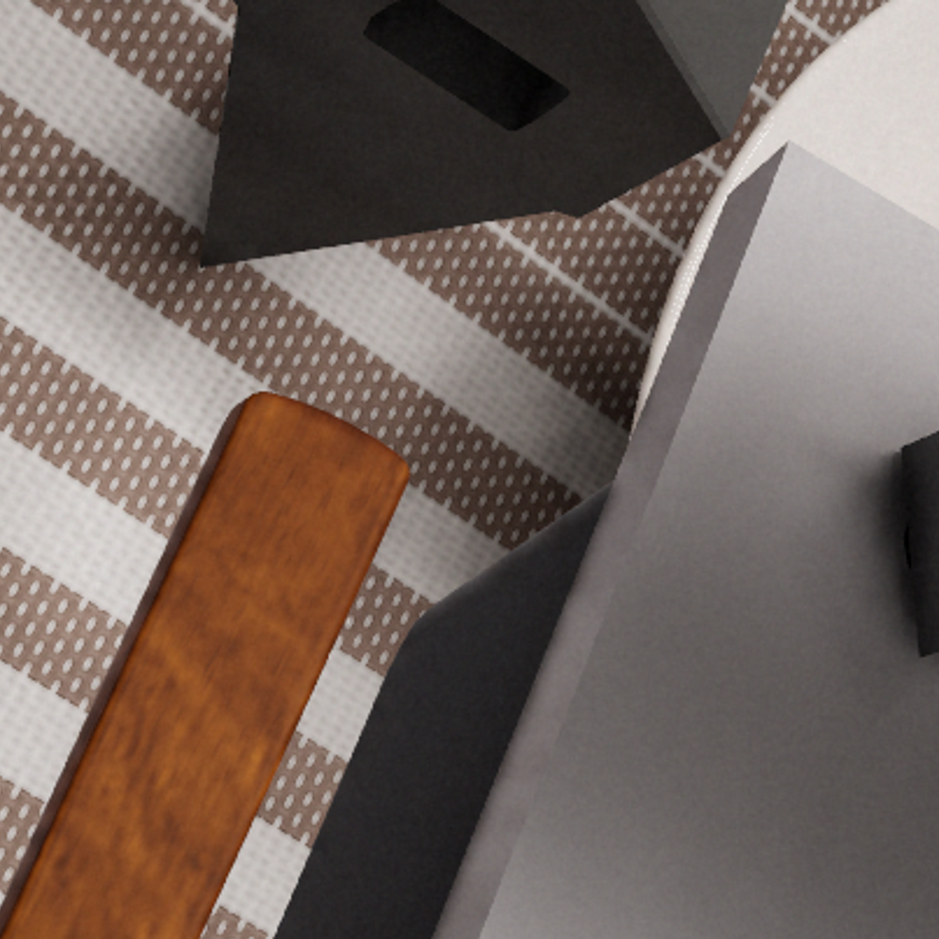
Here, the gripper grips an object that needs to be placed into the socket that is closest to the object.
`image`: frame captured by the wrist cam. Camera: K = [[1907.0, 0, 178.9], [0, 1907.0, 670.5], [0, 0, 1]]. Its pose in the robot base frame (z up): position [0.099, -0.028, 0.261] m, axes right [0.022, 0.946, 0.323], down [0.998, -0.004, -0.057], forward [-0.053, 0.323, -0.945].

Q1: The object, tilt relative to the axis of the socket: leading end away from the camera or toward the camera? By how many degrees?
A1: away, 4°
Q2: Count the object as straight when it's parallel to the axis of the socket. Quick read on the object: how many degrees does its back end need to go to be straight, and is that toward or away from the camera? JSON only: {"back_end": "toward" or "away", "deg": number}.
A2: {"back_end": "away", "deg": 4}
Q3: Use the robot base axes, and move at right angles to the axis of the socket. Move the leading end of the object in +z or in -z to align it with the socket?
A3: +z
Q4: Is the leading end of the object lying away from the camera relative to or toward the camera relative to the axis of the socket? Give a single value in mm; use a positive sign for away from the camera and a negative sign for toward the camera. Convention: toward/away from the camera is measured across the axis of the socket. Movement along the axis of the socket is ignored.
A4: 1.6
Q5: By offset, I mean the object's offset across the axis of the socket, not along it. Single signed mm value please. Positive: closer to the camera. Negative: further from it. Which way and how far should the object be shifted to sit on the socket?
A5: 1.6
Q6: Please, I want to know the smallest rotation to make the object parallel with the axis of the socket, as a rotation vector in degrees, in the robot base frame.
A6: [2, 3, 1]
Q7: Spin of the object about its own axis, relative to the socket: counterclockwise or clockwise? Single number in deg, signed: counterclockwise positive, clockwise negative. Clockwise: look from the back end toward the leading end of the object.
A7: 17
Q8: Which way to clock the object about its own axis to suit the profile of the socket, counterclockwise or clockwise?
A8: clockwise
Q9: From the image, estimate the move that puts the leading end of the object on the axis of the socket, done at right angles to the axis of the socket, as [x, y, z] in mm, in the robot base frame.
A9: [-1.2, -2.4, 0.9]
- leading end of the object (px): (322, 431)
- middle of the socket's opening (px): (463, 61)
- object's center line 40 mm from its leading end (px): (122, 871)
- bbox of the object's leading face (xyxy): [236, 379, 414, 484]
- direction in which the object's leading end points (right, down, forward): [0.41, -0.88, 0.25]
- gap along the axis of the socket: 34.7 mm
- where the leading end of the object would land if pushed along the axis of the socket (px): (484, 82)
